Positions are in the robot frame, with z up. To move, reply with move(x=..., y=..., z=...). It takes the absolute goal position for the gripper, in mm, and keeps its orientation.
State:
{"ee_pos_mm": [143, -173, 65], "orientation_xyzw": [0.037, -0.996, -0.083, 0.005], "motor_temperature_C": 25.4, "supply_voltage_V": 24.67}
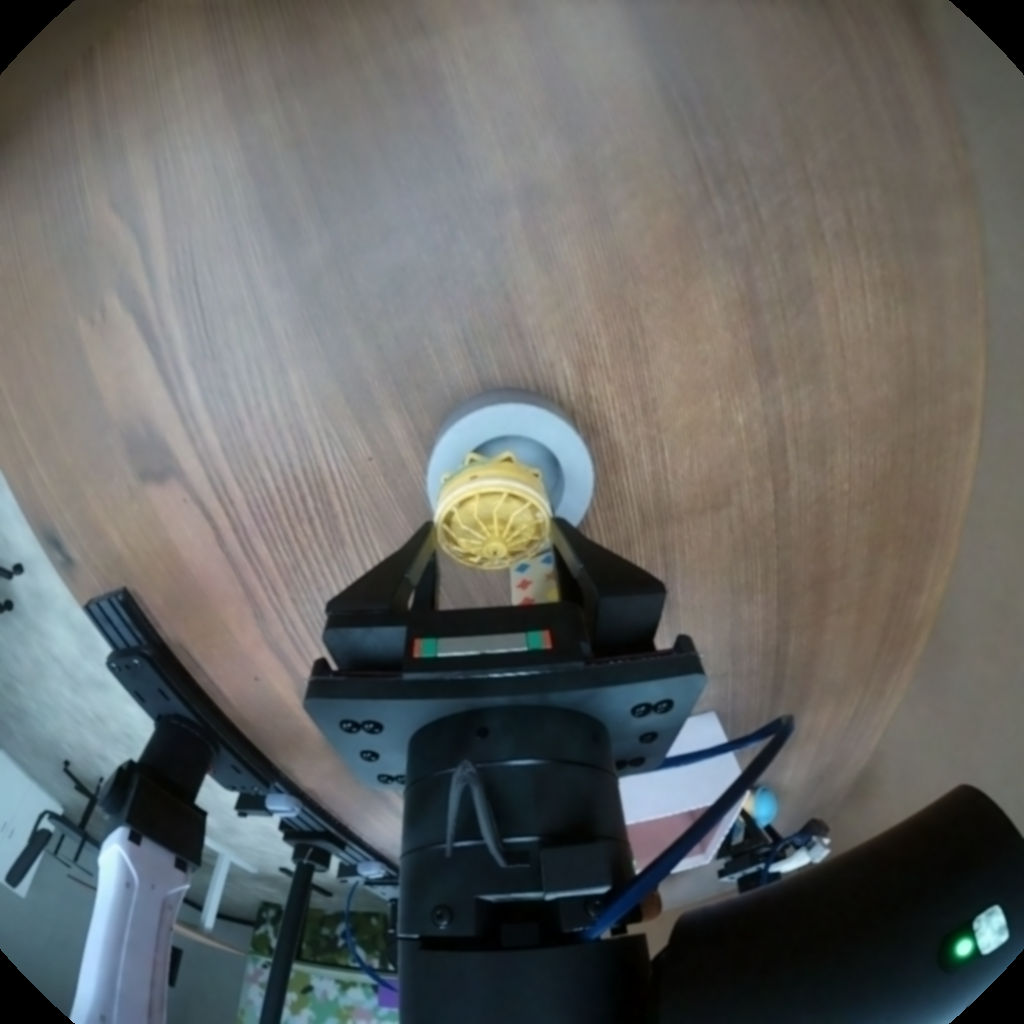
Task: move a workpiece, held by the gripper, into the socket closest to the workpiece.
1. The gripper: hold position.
move(x=143, y=-173, z=65)
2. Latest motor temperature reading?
25.4 C
